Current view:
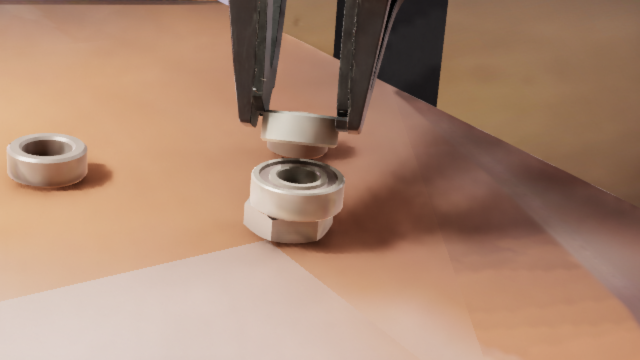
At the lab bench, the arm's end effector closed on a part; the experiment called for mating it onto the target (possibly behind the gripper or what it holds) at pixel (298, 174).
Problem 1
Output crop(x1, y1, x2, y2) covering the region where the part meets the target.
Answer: crop(210, 90, 410, 290)
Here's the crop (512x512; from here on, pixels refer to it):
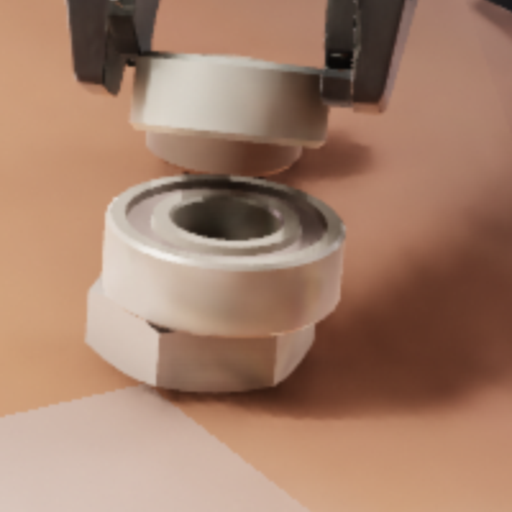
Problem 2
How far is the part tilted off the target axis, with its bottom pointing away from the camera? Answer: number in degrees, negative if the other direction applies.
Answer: -20
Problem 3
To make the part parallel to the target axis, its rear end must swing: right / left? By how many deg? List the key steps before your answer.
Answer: Bottom at (227, 138)
10 mm back along its center line: (238, 26)
If it were straight, that would be at (233, 32)
The difference has a component of 4.4 px right
At about 11.33 px/mm, that's 4.4 / 11.33 = 0.4 mm
Its rear end leans asin(0.4 / 10) = 2° that way, so its bottom points left
=> left, 2 degrees
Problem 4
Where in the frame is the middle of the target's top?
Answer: (226, 216)
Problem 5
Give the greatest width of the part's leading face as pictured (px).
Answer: 196 px
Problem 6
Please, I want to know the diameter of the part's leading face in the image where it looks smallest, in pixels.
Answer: 3 px
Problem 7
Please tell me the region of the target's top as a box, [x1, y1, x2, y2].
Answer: [105, 171, 346, 264]
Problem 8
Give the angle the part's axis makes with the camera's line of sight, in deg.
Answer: 89 degrees
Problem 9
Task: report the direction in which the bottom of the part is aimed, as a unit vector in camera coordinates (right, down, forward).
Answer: [-0.10, 0.99, 0.04]
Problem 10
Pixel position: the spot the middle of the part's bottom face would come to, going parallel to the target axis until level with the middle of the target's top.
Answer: (222, 209)
